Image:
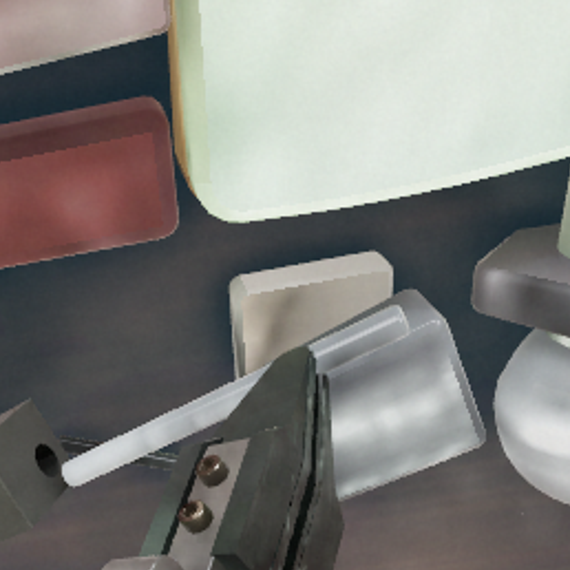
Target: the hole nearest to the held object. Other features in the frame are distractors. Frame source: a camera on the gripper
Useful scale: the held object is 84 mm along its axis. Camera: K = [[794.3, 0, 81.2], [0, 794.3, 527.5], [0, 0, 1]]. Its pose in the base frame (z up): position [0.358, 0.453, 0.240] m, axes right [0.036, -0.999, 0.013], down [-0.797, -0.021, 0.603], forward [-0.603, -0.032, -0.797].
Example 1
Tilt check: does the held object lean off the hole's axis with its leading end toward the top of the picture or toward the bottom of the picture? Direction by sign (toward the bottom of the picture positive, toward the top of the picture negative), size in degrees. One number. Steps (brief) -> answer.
Leading end at x=68, y=475
50 mm back along its center line: x=246, y=392
If it were straight, that would be at x=242, y=394
The difference has a component of 0.1 px toward the top of the picture
At about 4.66 px/mm, that's 0.1 / 4.66 = 0.0 mm
Its back end leans asin(0.0 / 50) = 0° that way
Final answer: 0
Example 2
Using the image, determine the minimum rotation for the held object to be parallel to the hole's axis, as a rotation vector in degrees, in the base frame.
[-2, -1, 2]
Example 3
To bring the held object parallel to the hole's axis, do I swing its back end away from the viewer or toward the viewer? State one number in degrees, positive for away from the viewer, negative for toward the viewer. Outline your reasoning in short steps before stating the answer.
If it were straight, the held object would be seen about 55° from end-on
It's seen about 58° from end-on
Its back end leans 58 - 55 = 3° away from the viewer, so its leading end points toward the viewer
Final answer: -3
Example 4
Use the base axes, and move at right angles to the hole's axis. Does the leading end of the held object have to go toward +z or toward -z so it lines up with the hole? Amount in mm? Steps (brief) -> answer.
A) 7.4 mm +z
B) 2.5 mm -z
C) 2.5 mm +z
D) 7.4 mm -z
Move toward the bottom of the picture ≈ -5.7 mm, along [-0.75, -0.45, 0.48]
Move away from the viewer ≈ -0.3 mm, along [-0.22, -0.52, -0.83]
z: -5.7 × 0.48 + -0.3 × -0.83 = -2.5 mm
Final answer: B
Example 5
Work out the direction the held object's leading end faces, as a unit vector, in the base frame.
[-0.61, 0.75, -0.24]
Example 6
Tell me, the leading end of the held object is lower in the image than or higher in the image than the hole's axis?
Lower
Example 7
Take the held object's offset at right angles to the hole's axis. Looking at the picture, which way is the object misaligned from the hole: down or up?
Down
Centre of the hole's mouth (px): x=47, y=460
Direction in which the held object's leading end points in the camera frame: [-0.78, 0.32, 0.54]
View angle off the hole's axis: 54°
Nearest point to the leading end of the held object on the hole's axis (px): x=58, y=455
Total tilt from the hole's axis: 3°
